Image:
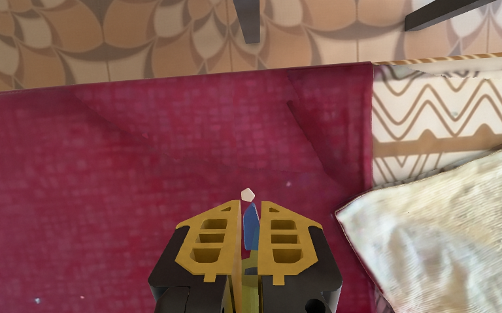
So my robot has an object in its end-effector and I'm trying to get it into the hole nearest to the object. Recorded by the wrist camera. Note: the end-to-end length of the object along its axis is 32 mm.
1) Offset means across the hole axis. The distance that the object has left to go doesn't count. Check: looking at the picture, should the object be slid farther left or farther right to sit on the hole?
Farther right
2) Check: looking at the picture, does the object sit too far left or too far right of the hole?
Too far left
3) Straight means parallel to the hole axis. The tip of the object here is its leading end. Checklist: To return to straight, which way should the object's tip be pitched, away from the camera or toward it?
The tip should be pitched 23° toward the camera.
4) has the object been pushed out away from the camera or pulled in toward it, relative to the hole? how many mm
pulled in toward the camera, 7.1 mm
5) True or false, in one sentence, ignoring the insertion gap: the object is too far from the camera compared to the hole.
False, it is not too far from the camera.
